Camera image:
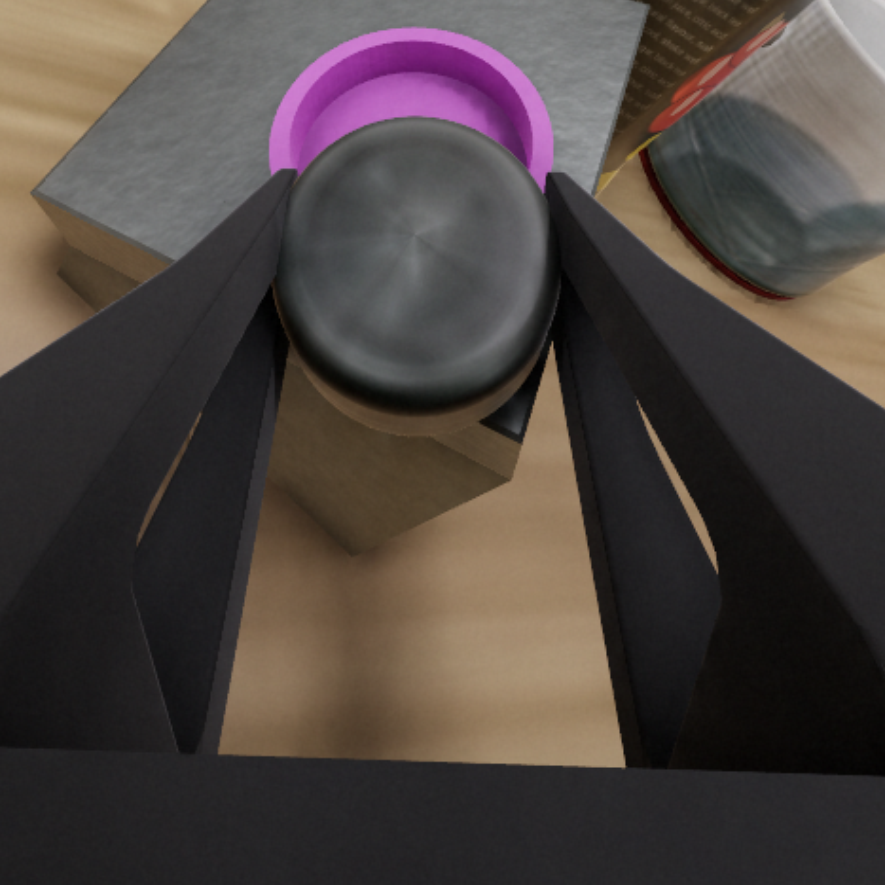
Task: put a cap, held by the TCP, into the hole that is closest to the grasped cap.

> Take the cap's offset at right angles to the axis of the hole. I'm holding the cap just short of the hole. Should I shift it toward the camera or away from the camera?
I should shift it away from the camera.

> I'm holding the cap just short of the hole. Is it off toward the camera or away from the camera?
It's off toward the camera.

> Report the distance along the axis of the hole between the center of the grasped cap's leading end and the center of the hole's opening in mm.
3.0 mm

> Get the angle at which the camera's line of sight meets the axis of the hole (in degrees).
33.9 degrees

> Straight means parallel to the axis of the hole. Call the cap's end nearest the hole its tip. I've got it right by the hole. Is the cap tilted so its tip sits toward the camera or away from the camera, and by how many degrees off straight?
Tip away from the camera, 4.5°

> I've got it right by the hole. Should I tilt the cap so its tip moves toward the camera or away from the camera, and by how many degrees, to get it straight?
Tip toward the camera, 4.5°

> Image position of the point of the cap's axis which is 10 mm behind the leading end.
(415, 256)

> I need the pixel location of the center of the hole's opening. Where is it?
(410, 132)

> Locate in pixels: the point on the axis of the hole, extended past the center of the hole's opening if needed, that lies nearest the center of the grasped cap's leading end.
(409, 123)

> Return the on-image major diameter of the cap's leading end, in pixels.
280 px

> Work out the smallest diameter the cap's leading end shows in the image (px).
265 px

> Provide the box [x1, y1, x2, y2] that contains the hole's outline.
[289, 41, 533, 249]

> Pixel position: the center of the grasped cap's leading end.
(416, 280)

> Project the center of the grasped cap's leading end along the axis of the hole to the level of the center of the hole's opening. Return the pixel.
(416, 288)

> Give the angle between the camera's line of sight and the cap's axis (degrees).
18.6 degrees

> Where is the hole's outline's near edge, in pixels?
(416, 250)
